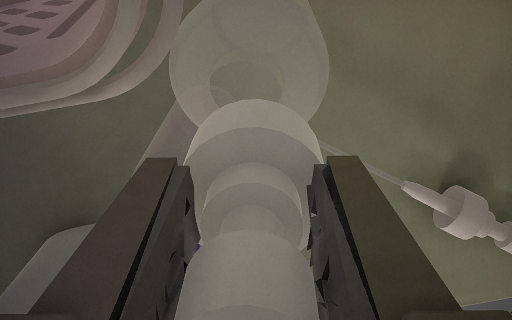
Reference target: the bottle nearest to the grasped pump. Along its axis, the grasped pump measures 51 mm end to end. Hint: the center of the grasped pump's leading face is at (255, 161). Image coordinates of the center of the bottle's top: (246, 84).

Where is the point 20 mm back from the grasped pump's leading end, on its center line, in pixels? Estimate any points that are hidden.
(251, 217)
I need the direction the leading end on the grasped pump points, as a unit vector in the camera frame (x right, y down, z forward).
[0.03, -0.43, 0.90]
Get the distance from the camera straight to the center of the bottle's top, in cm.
13.1 cm
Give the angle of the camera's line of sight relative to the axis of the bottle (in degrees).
17 degrees
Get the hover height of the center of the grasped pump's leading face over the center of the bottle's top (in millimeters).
40 mm
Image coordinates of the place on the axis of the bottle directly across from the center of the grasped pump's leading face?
(233, 145)
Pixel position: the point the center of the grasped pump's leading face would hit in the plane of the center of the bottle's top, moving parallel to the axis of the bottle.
(261, 96)
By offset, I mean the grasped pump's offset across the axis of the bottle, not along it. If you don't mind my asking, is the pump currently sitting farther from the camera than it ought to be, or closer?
farther
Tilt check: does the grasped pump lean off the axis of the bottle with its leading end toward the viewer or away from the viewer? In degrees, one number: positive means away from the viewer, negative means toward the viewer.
0
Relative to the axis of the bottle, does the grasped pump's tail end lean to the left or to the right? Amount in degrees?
Right, 1 degree
